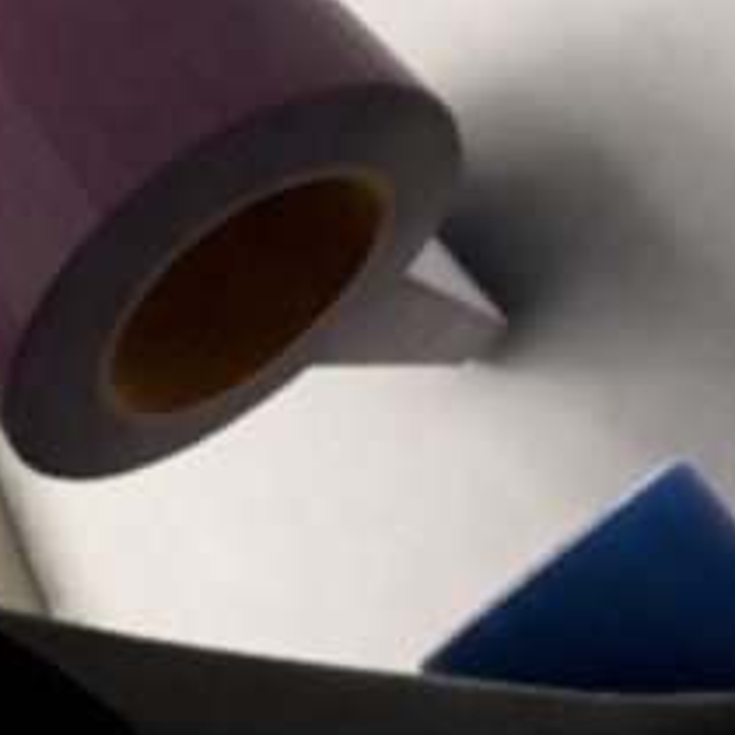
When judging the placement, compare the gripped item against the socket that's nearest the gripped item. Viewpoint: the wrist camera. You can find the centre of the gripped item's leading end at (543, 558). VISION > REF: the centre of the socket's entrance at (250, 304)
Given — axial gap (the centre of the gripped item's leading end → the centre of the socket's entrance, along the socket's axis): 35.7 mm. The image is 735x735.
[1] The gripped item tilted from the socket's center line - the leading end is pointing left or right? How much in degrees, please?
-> 0 degrees
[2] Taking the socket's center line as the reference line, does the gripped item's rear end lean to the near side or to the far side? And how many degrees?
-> 1 degree to the far side
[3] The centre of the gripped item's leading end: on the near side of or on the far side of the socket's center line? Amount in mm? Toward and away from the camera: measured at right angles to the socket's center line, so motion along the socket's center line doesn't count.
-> 2.0 mm to the near side
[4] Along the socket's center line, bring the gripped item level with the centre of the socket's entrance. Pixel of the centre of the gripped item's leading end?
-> (296, 255)
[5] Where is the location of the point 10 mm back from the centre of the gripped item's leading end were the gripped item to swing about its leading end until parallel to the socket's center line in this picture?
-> (616, 648)
